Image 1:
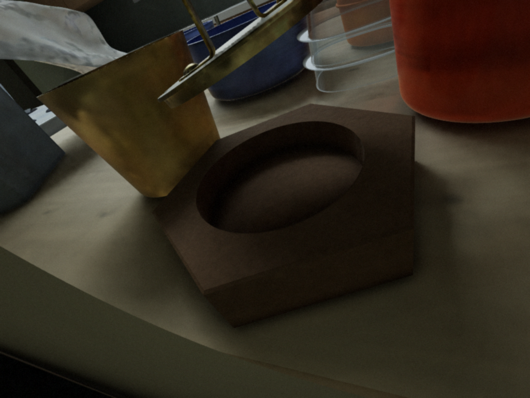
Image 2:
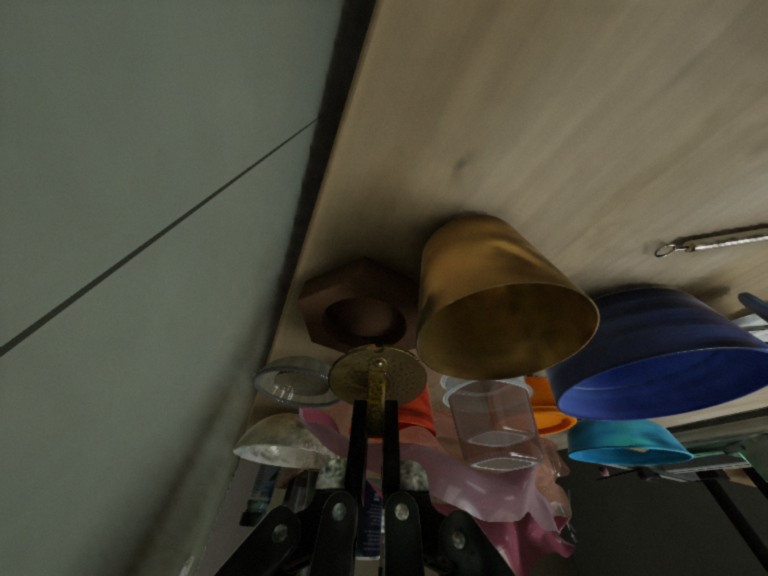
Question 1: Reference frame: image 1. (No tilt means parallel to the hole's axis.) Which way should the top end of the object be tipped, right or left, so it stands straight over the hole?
It should be tipped right.
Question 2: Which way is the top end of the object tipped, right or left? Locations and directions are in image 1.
It's tipped left.
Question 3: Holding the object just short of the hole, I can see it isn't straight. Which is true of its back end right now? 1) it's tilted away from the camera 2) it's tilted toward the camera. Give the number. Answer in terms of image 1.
1
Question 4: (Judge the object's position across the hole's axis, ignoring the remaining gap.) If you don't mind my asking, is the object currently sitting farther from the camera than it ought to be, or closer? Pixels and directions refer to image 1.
farther
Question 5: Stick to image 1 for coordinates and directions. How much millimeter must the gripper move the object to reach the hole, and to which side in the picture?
3.7 mm to the left
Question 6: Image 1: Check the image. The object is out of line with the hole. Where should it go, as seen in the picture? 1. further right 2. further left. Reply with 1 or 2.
2
